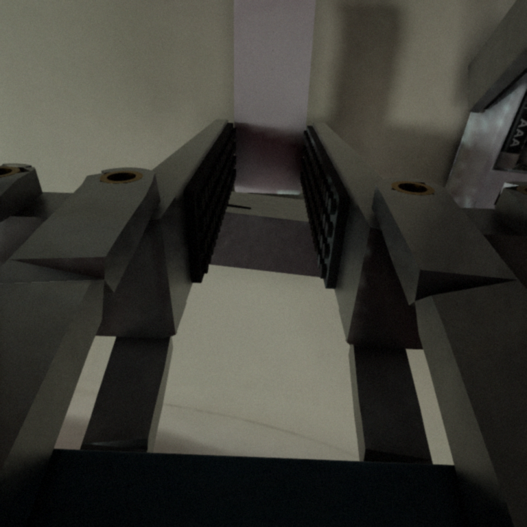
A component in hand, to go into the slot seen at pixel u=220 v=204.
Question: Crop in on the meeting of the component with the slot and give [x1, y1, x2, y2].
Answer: [110, 0, 410, 300]
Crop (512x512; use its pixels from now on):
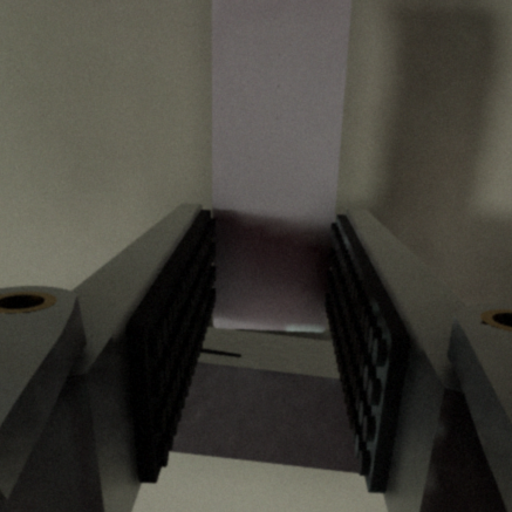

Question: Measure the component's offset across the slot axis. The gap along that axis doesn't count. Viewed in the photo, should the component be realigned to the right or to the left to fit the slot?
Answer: Left

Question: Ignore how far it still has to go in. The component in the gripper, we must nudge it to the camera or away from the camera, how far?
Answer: Away from the camera, 11.8 mm.

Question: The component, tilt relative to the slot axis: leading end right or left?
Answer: Right

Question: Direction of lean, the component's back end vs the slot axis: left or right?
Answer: Left

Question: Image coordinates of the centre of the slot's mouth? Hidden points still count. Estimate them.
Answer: [189, 348]

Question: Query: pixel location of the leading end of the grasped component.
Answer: [269, 329]

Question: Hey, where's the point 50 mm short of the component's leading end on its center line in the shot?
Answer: [279, 71]

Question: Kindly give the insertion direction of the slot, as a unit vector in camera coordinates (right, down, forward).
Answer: [-0.11, 0.90, 0.42]

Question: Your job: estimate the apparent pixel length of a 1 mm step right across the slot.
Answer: 4.1

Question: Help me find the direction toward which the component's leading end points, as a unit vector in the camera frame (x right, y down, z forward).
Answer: [-0.03, 0.91, 0.41]

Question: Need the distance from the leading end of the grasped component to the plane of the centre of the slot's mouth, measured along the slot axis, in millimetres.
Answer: 9.7 mm

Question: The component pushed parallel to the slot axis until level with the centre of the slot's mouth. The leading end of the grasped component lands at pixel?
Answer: [264, 370]

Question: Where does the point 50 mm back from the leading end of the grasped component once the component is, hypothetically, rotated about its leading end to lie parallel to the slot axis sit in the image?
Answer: [300, 72]
